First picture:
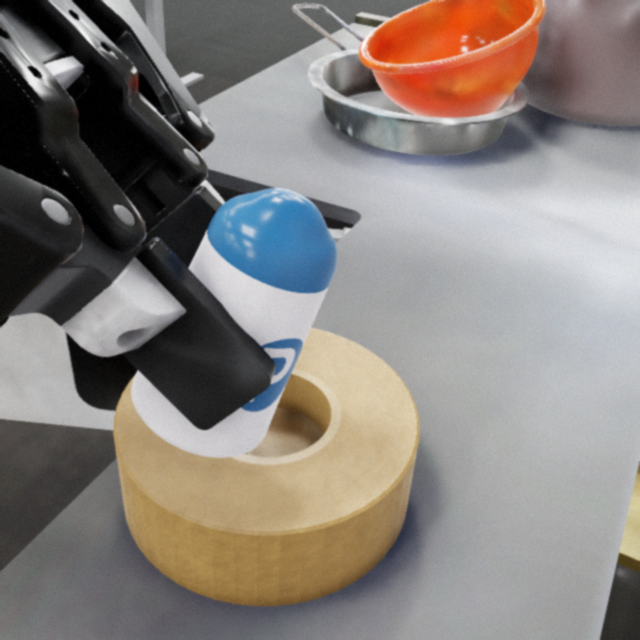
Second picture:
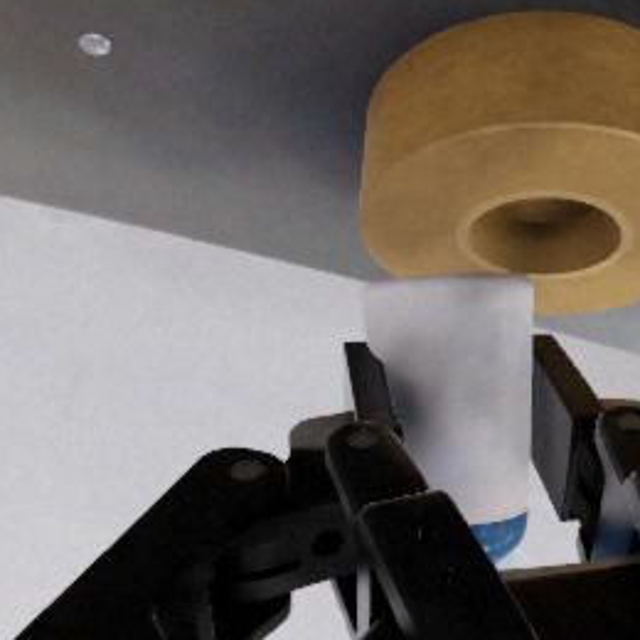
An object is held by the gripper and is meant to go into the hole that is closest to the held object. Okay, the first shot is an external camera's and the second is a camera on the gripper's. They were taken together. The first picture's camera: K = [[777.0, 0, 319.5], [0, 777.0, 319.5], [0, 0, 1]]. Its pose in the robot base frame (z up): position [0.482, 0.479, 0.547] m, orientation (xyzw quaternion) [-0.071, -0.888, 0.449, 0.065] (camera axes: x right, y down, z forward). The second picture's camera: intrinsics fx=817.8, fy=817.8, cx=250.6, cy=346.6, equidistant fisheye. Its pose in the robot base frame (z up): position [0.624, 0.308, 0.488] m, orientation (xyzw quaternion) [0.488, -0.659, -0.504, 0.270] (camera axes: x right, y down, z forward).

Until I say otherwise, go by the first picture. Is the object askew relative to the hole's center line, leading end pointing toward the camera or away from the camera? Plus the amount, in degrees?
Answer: 4° toward
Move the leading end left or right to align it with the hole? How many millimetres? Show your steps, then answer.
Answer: Leading end at [198, 411], hole at [268, 411]
Gap along the axis ≈ 19.7 mm
Pushed straight in, it lands at [201, 467]
Its miss has a component of 68.3 px left
Scale that way ≈ 3.71 px/mm
Offset = 68.3 / 3.71 = 18.4 mm
=> 18.4 mm right
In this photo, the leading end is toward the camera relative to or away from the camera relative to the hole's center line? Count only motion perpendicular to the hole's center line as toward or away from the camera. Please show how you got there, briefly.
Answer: The first picture: leading end at [198, 411], hole at [268, 411]
The second picture: leading end at [446, 280], hole at [544, 239]
Let g be the gap along the axis, d the offset away from the first picture's camera, and s the offset to the right in the first picture
s ≈ -18.4 mm
In the first picture it looks -0.2 mm out along the axis: 0.73 g + 0.68 d + 0.04 s = -0.2
In the second picture it looks -19.9 mm across the axis (right is positive): 1.0 d - 0.03 s = -19.9
Solving: g = 19.8 mm, d = -20.5 mm
=> toward
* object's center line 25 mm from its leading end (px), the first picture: [235, 330]
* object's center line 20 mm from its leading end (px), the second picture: [451, 380]
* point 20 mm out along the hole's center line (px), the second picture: [545, 320]
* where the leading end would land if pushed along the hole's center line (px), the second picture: [449, 196]
